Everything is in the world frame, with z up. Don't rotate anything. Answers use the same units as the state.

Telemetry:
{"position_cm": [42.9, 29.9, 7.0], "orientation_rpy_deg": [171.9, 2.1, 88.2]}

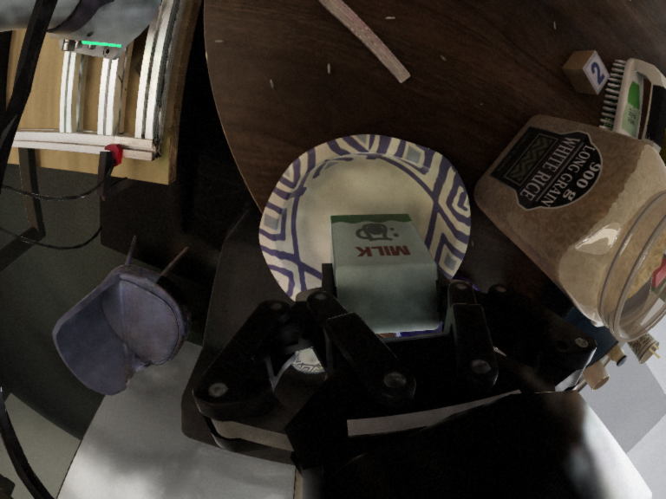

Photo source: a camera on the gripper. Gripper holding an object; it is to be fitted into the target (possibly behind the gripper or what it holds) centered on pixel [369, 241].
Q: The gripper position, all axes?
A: [42.9, 29.9, 7.0]
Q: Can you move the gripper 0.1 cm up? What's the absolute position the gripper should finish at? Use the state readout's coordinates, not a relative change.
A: [42.9, 29.9, 7.1]
